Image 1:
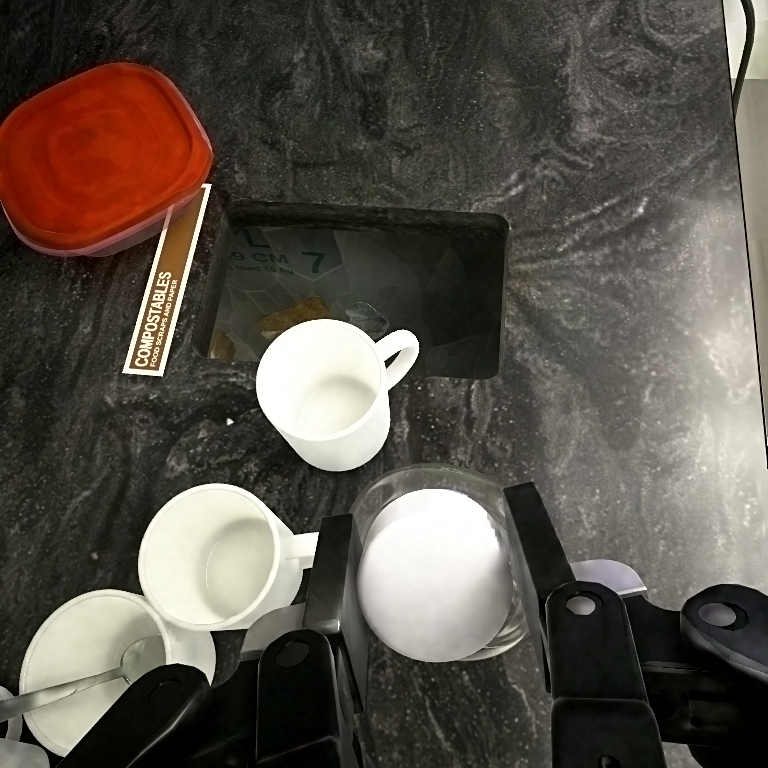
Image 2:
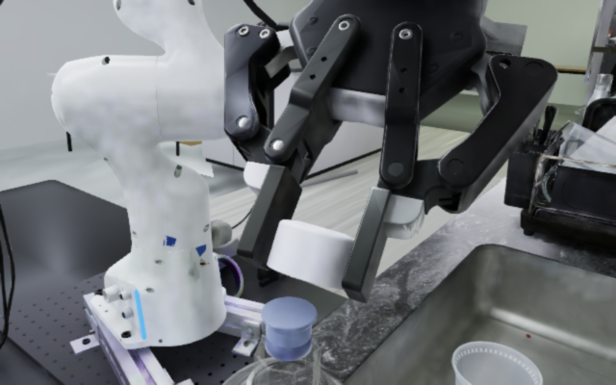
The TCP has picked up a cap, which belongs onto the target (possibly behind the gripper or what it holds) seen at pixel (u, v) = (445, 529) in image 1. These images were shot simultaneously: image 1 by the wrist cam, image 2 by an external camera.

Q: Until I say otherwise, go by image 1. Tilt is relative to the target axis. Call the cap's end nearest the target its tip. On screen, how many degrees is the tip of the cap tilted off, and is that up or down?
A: 27°, up

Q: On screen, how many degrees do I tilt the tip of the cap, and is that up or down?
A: 27°, down

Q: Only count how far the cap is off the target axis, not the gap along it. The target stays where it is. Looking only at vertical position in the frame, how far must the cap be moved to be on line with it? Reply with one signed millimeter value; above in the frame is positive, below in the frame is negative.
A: +8 mm

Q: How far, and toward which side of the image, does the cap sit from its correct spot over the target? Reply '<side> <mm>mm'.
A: left 3mm

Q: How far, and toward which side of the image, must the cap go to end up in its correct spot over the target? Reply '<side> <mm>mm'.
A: right 3mm

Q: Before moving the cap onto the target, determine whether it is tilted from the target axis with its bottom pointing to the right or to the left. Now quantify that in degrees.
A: 1° right

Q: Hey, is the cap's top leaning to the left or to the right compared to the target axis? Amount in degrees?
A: 1° left
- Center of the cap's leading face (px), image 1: [434, 557]
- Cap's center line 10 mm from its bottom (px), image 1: [434, 575]
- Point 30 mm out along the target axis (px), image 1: [448, 506]
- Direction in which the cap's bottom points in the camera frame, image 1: [0.08, -0.09, 0.99]
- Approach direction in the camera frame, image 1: [0.07, 0.37, 0.93]
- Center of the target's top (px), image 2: [289, 311]
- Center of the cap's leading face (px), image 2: [308, 276]
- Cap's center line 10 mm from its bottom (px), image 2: [315, 250]
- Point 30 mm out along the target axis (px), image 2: [289, 237]
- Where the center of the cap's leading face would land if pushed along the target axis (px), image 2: [307, 303]
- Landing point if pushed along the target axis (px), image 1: [434, 563]
